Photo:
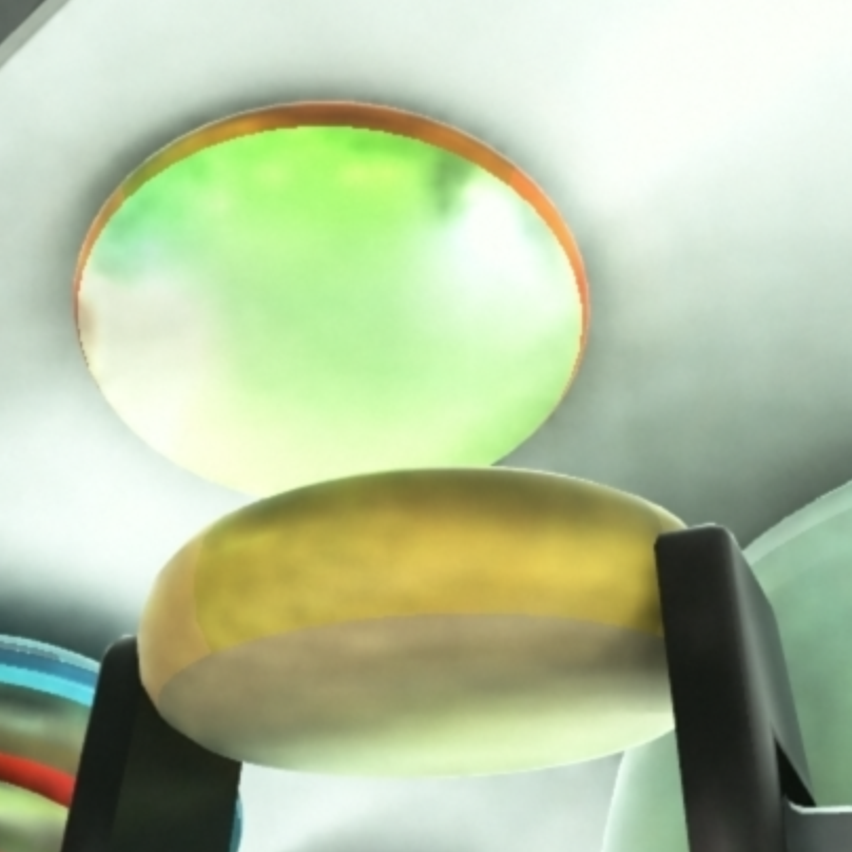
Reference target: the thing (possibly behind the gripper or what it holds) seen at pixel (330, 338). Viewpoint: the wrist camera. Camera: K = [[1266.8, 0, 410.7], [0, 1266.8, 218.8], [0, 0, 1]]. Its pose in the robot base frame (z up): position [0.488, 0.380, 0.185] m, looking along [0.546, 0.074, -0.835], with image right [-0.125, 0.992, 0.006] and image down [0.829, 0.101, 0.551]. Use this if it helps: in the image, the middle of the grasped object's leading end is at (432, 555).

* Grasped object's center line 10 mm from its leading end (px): (436, 643)
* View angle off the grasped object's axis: 69°
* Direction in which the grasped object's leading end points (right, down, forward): [-0.04, -0.81, 0.59]
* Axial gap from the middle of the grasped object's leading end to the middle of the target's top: 40 mm
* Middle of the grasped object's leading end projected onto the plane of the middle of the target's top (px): (426, 337)
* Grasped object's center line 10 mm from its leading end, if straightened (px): (434, 627)
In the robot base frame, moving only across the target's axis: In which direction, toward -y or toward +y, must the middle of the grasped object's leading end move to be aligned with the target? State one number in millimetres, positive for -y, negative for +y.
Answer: 13
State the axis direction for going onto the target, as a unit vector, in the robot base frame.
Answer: [0.00, 0.00, -1.00]
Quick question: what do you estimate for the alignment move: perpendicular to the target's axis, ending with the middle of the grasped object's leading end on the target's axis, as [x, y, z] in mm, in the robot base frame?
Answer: [1.8, -13.4, 0.0]
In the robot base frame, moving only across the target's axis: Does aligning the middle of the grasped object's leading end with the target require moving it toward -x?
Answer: No
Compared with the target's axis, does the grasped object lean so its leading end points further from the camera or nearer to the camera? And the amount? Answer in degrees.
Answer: 20° nearer
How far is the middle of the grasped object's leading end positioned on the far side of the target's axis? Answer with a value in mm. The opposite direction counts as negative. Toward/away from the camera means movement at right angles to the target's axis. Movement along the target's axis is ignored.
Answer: -1
